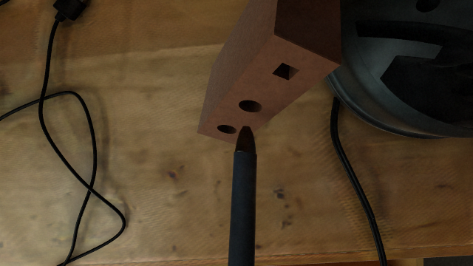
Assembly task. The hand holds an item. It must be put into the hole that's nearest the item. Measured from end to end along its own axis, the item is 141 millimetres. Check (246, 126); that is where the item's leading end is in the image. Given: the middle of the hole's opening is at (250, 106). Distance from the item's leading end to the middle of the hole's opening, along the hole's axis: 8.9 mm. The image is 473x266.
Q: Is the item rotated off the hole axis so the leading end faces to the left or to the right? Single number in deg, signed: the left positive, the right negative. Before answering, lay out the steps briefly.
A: Leading end at (246, 126)
50 mm back along its center line: (241, 248)
If it were straight, that would be at (228, 247)
The difference has a component of 13.2 px to the right
At about 2.68 px/mm, that's 13.2 / 2.68 = 4.9 mm
Its rear end leans asin(4.9 / 50) = 6° that way, so its leading end points to the left
=> 6

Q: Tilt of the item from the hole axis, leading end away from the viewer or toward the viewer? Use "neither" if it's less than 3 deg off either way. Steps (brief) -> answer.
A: If it were straight, the item would be seen about 63° from end-on
It's seen about 70° from end-on
Its rear end leans 70 - 63 = 7° away from the viewer, so its leading end points toward the viewer
=> Toward
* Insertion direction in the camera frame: [0.14, -0.89, 0.43]
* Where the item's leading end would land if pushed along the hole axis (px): (248, 109)
